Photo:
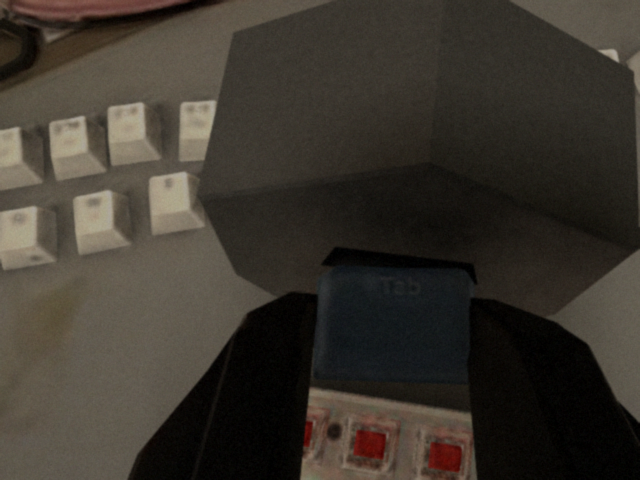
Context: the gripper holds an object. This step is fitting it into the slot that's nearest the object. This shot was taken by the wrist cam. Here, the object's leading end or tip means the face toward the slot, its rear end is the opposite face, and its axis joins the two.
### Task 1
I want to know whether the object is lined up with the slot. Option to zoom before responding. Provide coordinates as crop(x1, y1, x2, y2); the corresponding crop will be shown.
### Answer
crop(310, 140, 620, 450)
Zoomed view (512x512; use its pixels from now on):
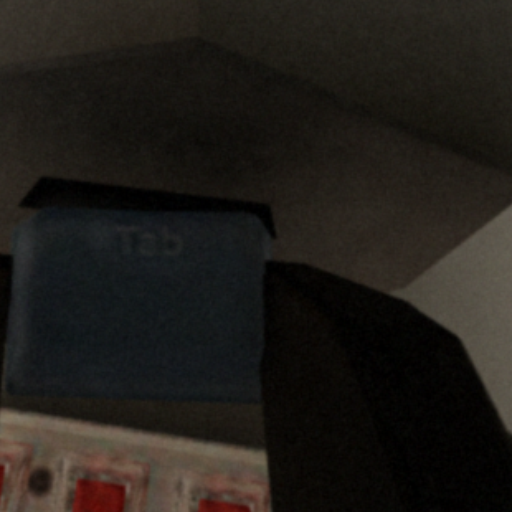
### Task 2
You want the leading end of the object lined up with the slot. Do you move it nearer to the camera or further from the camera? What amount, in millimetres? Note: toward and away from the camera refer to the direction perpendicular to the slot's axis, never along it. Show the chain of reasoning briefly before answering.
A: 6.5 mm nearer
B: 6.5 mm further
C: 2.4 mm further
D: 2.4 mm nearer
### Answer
Leading end at (144, 216), slot at (150, 207)
Gap along the axis ≈ 3.2 mm
Pushed straight in, it lands at (147, 186)
Its miss has a component of 19.9 px nearer to the camera
Scale that way ≈ 3.08 px/mm
Offset = 19.9 / 3.08 = 6.5 mm
Answer: B
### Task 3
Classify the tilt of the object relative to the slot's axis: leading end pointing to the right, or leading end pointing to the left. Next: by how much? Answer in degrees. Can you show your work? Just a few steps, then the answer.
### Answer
Leading end at (144, 216)
10 mm back along its center line: (144, 310)
If it were straight, that would be at (134, 310)
The difference has a component of 10.2 px to the right
At about 10.05 px/mm, that's 10.2 / 10.05 = 1.0 mm
Its rear end leans asin(1.0 / 10) = 6° that way, so its leading end points to the left
Answer: 6° left
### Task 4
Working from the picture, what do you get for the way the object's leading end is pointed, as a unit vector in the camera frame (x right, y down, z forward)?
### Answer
[0.04, -0.93, 0.36]
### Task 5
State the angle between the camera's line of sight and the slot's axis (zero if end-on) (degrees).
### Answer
71
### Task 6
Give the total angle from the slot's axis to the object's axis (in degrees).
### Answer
6
